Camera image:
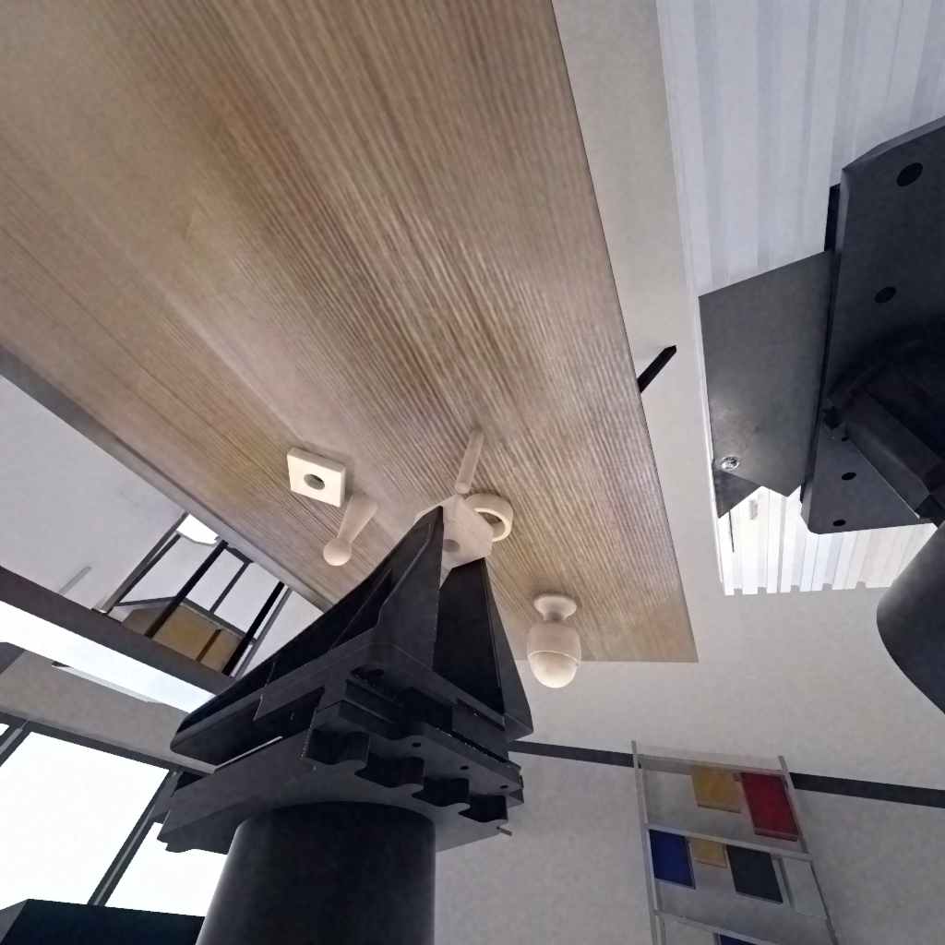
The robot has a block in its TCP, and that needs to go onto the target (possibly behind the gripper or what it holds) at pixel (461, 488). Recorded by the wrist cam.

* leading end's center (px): (455, 521)
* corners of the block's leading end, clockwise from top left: (415, 514), (458, 493), (495, 529), (453, 546)
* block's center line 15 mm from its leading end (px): (450, 545)
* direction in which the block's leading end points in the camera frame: [0.13, -0.65, 0.75]
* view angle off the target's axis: 48 deg
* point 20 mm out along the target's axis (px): (454, 515)
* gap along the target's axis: 25 mm
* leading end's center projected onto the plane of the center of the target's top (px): (465, 486)
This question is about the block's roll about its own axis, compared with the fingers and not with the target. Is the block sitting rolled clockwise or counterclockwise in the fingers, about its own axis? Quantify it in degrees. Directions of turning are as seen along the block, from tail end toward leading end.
counterclockwise, 2 deg
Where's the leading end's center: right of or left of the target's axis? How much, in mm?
right, 2 mm
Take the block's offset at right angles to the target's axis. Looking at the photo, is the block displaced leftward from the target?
No
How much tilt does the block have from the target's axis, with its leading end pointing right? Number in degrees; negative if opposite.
-3
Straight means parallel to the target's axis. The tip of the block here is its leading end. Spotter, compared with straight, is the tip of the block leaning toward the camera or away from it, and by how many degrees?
Away from the camera, 3°
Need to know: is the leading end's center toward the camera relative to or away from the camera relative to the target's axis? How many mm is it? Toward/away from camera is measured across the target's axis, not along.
toward, 2 mm
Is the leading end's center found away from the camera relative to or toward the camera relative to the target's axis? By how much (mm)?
toward, 2 mm
